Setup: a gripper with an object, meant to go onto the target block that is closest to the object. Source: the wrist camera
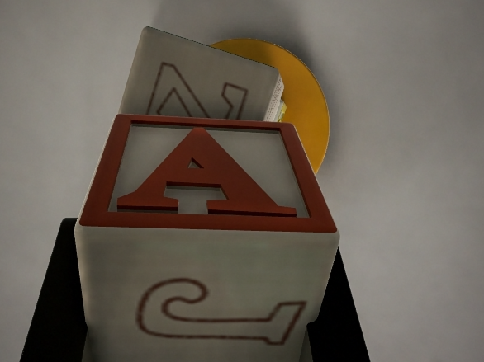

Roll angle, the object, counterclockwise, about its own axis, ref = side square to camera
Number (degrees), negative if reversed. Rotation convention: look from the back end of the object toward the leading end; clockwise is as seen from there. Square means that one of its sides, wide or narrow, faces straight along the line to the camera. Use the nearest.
-4
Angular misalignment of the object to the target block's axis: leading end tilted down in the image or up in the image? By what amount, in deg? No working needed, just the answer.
Up, 27 degrees
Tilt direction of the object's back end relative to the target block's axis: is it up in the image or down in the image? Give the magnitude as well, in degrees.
Down, 27 degrees
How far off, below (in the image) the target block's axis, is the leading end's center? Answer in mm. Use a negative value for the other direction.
14
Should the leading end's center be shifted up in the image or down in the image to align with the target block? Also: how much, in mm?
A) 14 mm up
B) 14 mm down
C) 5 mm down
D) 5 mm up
A
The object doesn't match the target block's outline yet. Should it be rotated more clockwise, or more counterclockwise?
It should be rotated more clockwise.
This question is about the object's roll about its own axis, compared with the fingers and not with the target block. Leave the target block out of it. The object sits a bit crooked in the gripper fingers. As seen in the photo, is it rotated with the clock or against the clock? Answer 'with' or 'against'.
with
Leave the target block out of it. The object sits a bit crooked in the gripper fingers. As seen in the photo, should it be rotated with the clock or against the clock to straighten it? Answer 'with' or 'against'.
against
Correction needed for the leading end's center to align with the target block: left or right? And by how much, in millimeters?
Left, 5 mm
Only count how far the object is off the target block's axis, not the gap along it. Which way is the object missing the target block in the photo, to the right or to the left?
It's missing it to the right.
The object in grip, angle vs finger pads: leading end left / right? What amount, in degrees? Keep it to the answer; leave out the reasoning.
0 degrees
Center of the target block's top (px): (187, 117)
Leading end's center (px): (201, 190)
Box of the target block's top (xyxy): [100, 22, 281, 210]
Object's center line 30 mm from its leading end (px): (204, 322)
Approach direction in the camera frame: [0.15, -0.11, 0.98]
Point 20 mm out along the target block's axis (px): (156, 113)
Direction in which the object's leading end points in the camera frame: [-0.07, -0.54, 0.84]
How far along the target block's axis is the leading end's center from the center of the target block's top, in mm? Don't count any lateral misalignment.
Hard to tell when looking along the axis: roughly 5 to 16 mm. A look from the side would settle it.
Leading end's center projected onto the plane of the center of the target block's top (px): (213, 183)
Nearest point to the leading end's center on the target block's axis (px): (172, 115)
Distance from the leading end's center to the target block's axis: 15 mm
